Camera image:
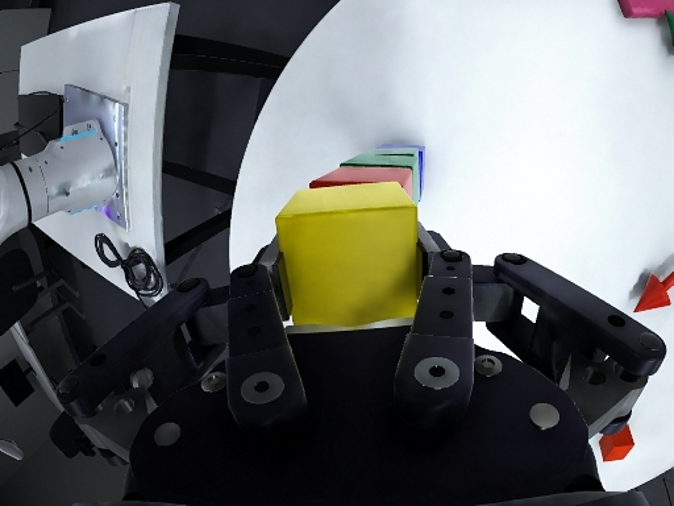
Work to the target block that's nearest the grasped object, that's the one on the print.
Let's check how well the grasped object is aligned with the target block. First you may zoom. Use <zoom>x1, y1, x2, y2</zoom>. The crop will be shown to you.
<zoom>220, 80, 450, 310</zoom>
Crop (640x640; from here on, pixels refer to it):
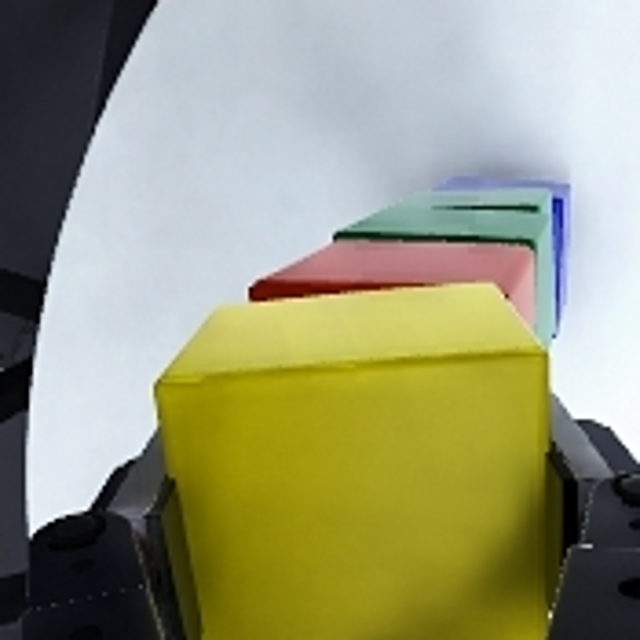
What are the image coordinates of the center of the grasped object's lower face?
[364, 427]
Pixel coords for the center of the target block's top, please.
[375, 410]
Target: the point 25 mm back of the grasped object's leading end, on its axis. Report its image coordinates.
[367, 480]
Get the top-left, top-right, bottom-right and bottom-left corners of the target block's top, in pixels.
[244, 281], [507, 288], [501, 538], [264, 513]
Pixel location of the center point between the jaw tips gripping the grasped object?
[363, 459]
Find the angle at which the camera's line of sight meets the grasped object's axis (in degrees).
19
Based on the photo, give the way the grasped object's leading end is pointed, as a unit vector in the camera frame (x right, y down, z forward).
[0.03, -0.38, 0.92]
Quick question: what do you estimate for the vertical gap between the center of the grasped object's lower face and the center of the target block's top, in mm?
9.1
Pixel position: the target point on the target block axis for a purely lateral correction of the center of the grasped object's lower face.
[361, 427]
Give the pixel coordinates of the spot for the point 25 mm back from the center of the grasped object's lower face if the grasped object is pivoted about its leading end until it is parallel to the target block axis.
[320, 484]
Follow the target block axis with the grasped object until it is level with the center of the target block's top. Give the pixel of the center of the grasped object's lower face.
[378, 410]
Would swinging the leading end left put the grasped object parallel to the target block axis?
No
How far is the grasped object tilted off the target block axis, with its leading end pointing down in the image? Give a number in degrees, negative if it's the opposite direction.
3
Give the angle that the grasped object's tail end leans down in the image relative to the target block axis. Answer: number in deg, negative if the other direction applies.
-3
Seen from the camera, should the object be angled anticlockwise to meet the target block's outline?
No
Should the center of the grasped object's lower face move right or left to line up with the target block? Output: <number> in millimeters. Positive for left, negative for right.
0.6
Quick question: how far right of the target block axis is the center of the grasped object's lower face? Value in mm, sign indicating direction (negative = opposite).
0.6
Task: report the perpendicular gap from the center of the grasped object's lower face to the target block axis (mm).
0.6
